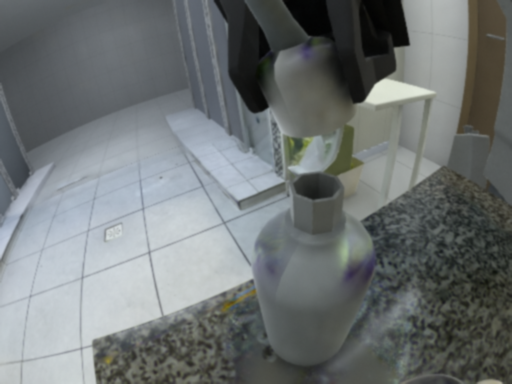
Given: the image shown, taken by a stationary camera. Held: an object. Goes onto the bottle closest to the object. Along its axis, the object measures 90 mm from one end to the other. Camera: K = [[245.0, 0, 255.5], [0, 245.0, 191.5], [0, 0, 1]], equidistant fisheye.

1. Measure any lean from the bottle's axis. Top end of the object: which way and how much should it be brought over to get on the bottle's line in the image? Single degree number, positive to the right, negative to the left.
15°

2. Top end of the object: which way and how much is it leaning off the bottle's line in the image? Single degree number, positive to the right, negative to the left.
-15°

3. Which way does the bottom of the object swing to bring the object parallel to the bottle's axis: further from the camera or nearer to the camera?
Nearer

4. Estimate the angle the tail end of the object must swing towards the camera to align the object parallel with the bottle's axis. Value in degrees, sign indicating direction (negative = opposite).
-10
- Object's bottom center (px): (317, 114)
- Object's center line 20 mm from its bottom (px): (294, 53)
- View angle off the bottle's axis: 56 deg
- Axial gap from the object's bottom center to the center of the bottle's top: 26 mm
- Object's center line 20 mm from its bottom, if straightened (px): (313, 48)
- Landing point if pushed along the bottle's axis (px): (317, 184)
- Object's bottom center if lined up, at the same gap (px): (316, 114)
